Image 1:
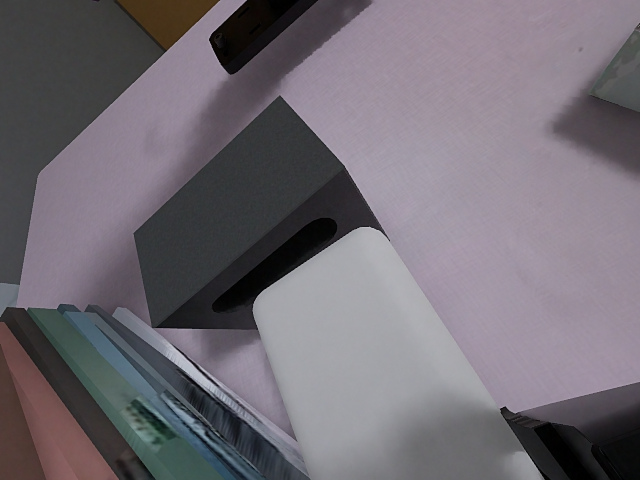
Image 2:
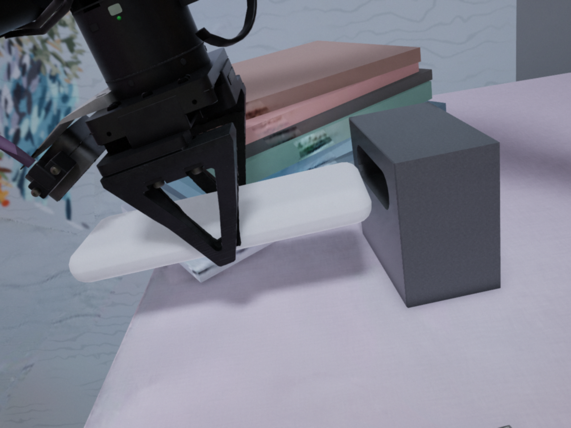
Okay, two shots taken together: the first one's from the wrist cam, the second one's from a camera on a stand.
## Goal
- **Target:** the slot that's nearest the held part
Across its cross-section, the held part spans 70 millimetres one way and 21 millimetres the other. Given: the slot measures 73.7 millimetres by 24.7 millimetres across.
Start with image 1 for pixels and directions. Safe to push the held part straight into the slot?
Not yet. Swing the held part's tail end 5° right and 6° toward the camera, pivoting on its leading end. Turn it 3° clockwise, as seen from its tail end. Move the held part 15.2 mm left and 5.2 mm away from the camera. Then slide it straight in.
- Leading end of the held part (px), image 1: (309, 262)
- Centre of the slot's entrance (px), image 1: (275, 269)
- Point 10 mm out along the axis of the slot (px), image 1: (284, 286)
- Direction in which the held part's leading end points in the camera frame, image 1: [-0.43, -0.81, 0.41]
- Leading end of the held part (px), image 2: (365, 186)
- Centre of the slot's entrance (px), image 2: (371, 175)
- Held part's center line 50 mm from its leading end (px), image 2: (285, 205)
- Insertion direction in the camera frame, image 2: [0.98, -0.20, 0.05]
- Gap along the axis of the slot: 8.4 mm
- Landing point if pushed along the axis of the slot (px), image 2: (378, 184)
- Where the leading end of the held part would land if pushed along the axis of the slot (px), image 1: (300, 248)
